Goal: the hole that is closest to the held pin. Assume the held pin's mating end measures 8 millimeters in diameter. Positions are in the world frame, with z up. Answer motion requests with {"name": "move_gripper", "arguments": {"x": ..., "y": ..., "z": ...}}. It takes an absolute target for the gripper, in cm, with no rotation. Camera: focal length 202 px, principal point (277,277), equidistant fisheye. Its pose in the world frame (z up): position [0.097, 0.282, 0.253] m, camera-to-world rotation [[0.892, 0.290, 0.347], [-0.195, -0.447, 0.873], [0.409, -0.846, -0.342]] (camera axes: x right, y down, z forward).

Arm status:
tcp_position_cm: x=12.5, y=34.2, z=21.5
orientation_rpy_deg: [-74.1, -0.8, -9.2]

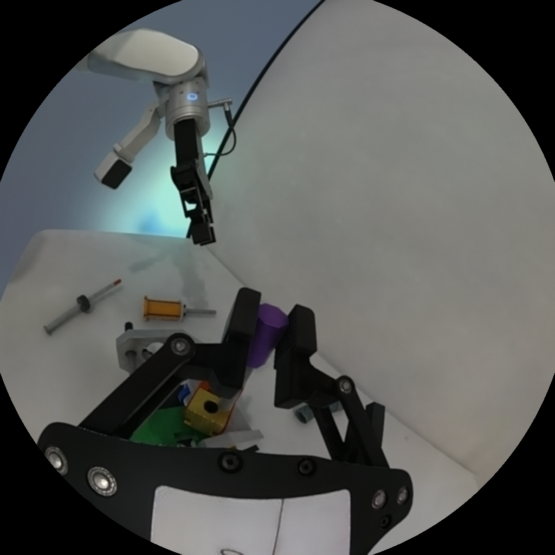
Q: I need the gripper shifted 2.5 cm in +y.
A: {"name": "move_gripper", "arguments": {"x": 12.5, "y": 36.7, "z": 21.5}}
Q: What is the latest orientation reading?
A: [-74.1, -0.8, -9.2]
